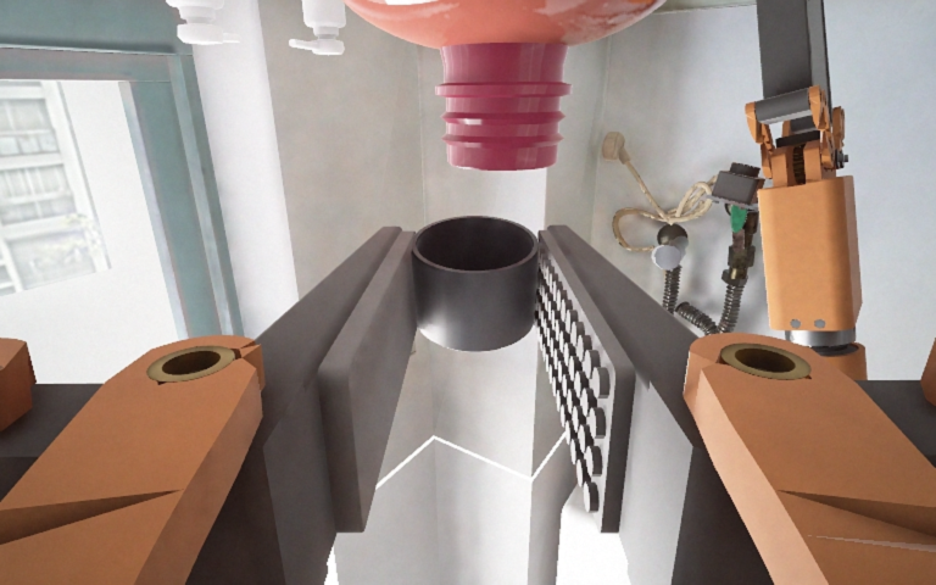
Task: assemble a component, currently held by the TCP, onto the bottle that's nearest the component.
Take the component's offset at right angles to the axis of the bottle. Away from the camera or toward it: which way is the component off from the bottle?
toward
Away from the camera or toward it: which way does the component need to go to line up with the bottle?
away
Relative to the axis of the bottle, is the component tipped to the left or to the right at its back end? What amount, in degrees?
1° left
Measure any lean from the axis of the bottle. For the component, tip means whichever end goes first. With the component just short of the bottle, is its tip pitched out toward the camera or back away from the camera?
Out toward the camera
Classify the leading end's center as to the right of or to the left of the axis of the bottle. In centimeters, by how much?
0.5 cm left
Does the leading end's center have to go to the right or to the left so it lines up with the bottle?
right
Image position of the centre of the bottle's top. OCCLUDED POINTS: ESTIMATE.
(501, 163)
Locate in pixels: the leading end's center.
(474, 241)
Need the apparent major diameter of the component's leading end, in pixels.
131
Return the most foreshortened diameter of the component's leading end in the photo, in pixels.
59
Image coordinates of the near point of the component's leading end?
(472, 274)
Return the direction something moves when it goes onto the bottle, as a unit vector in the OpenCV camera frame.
[-0.01, -0.93, -0.36]
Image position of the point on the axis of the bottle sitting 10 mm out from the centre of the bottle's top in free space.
(501, 212)
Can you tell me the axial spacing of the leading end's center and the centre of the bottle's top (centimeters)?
1.4
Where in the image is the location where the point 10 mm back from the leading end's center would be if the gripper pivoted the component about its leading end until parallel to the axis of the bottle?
(475, 288)
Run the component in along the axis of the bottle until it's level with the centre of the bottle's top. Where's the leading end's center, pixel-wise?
(474, 168)
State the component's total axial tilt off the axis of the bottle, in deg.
11
